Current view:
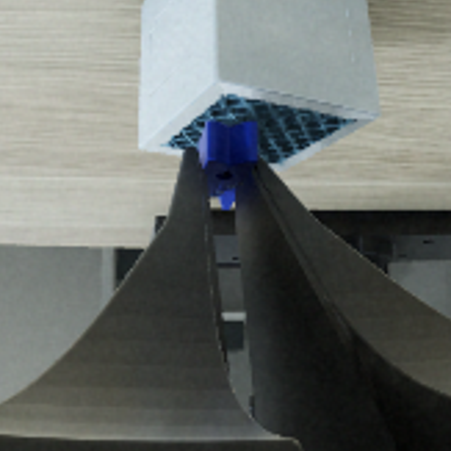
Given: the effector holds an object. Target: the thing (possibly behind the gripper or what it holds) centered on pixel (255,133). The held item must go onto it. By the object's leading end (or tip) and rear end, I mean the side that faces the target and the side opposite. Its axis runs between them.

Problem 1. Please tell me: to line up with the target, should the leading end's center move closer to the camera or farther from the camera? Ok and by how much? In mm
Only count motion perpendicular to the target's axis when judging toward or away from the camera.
farther, 1 mm

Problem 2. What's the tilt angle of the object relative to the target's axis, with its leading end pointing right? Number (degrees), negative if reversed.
2
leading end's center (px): [217, 151]
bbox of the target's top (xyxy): [135, 78, 385, 171]
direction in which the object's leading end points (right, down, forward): [0.00, -0.96, 0.27]
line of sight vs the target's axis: 68°
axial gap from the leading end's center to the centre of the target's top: 4 mm
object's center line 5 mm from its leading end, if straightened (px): [217, 174]
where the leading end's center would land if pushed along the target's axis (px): [216, 132]
